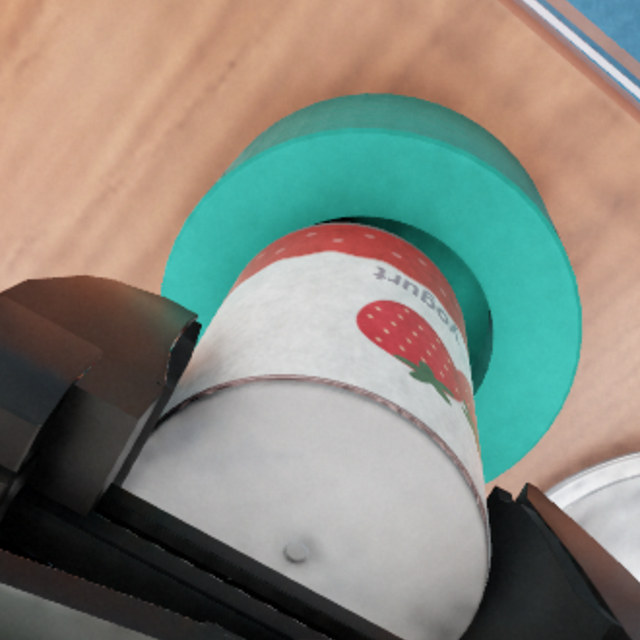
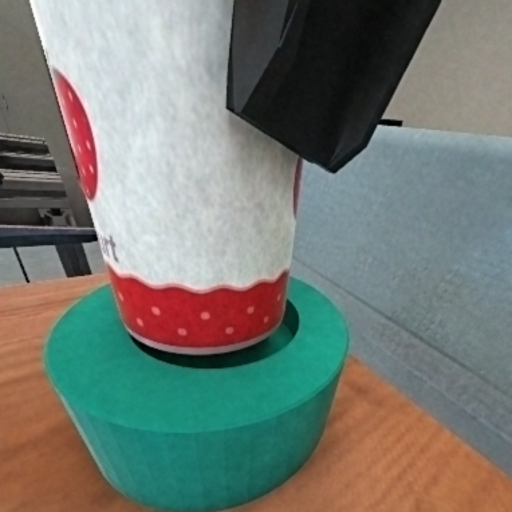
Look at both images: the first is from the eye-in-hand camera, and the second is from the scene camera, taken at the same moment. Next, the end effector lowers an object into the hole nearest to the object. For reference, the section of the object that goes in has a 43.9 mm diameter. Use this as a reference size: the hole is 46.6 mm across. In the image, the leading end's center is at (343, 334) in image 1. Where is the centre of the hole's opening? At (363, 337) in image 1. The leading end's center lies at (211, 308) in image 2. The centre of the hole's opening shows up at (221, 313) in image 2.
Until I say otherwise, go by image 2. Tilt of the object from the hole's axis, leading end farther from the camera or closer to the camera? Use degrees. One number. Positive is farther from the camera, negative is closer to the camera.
-1
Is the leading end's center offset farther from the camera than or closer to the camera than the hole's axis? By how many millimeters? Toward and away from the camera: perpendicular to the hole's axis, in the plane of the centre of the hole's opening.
2.2 mm farther
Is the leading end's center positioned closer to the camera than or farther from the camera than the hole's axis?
Farther
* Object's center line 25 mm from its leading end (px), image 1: (328, 402)
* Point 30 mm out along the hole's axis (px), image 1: (350, 425)
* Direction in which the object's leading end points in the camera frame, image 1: [0.14, -0.33, 0.93]
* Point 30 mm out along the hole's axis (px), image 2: (217, 205)
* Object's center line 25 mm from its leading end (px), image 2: (205, 221)
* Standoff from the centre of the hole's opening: 0.5 mm
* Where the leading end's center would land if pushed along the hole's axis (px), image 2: (211, 309)
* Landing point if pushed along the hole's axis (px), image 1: (343, 333)
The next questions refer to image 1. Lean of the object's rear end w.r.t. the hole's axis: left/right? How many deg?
0°
